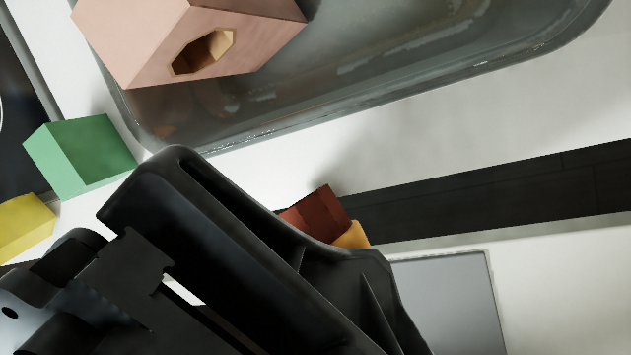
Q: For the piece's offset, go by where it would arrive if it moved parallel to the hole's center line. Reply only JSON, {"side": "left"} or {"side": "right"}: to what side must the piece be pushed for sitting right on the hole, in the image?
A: {"side": "right"}

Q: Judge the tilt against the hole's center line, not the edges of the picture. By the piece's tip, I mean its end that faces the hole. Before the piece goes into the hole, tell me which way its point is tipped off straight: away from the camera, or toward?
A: Away

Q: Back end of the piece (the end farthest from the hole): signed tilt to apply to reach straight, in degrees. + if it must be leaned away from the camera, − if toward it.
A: 7°
